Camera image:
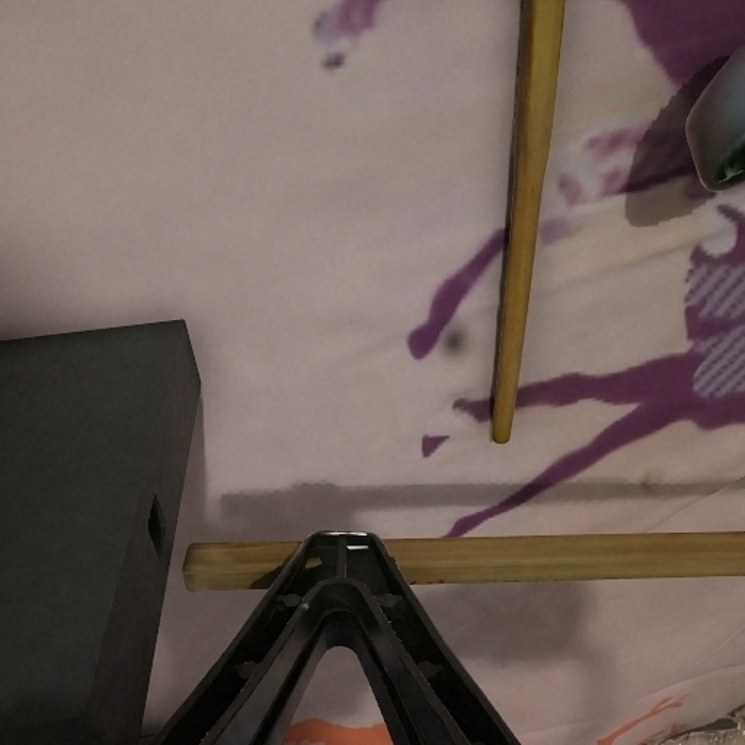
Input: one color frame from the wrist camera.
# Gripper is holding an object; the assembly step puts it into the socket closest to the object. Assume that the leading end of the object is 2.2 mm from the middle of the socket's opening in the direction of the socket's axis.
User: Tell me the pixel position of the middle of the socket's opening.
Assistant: (157, 526)
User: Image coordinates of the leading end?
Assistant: (186, 567)
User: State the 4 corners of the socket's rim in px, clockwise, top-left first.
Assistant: (155, 491), (167, 525), (160, 561), (146, 527)
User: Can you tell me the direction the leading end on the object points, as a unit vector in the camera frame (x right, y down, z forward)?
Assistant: [-1.00, 0.00, -0.06]
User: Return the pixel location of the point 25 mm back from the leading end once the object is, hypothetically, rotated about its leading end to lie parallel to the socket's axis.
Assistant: (320, 546)
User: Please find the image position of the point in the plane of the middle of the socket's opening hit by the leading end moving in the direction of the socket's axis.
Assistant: (174, 569)
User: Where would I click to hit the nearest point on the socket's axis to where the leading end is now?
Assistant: (170, 524)
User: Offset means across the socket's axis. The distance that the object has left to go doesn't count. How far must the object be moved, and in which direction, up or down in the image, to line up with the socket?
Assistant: 8 mm up
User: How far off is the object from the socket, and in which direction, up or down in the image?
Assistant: 8 mm down
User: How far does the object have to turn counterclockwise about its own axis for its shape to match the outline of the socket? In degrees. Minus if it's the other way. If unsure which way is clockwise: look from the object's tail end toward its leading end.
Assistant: 0
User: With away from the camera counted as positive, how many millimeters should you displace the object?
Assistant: -9 mm
